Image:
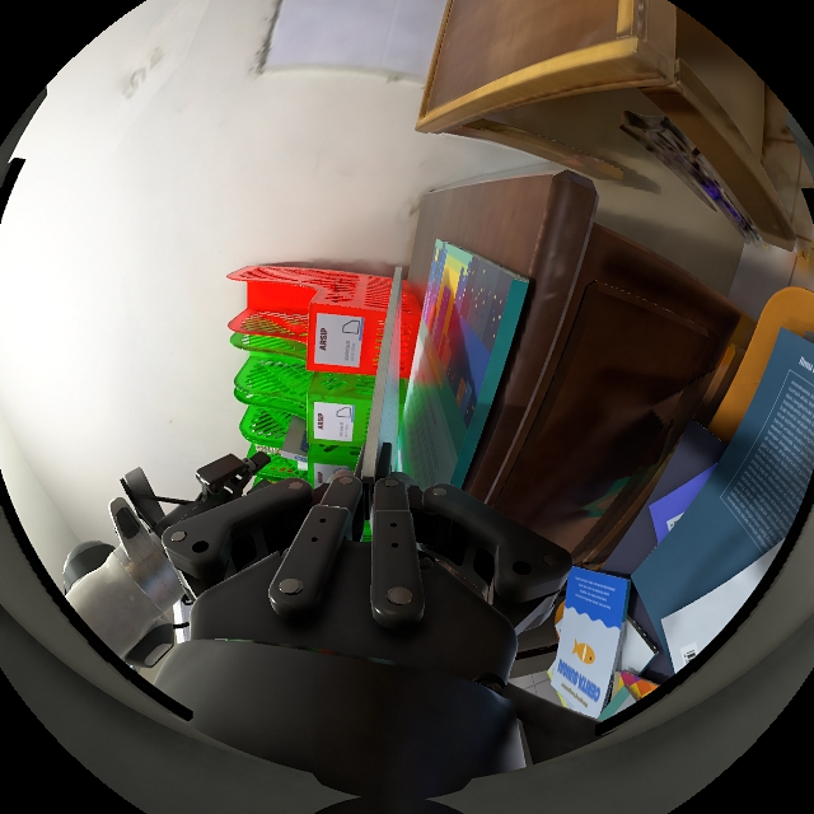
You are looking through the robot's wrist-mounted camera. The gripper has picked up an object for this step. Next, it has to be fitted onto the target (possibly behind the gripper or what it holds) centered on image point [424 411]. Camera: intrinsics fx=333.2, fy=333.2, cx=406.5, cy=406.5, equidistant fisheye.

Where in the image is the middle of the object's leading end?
[392, 442]
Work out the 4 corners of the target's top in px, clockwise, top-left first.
[436, 238], [513, 275], [407, 594], [395, 454]
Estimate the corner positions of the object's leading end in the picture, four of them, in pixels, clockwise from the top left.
[402, 266], [398, 430], [386, 575], [374, 478]
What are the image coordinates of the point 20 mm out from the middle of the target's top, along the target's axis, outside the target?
[400, 409]
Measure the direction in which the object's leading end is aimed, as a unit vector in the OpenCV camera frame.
[1.00, 0.06, -0.01]
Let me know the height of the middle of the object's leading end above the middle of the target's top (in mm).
26 mm
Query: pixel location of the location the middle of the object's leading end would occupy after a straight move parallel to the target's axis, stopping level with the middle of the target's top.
[424, 445]
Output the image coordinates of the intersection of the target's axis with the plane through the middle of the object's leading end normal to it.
[393, 408]
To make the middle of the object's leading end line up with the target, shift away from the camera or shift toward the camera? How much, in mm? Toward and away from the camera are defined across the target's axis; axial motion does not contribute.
Can't tell exactly from this view: probably between 7 mm away and 28 mm away. A closer look or another angle would help.
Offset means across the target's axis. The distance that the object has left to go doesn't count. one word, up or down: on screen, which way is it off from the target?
down
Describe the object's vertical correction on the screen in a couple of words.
Move it up
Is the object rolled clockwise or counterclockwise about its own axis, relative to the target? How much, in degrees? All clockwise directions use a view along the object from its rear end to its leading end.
clockwise, 19°
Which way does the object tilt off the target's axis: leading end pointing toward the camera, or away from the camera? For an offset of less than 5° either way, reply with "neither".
toward
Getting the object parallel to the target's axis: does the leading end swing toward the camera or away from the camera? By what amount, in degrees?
away, 10°
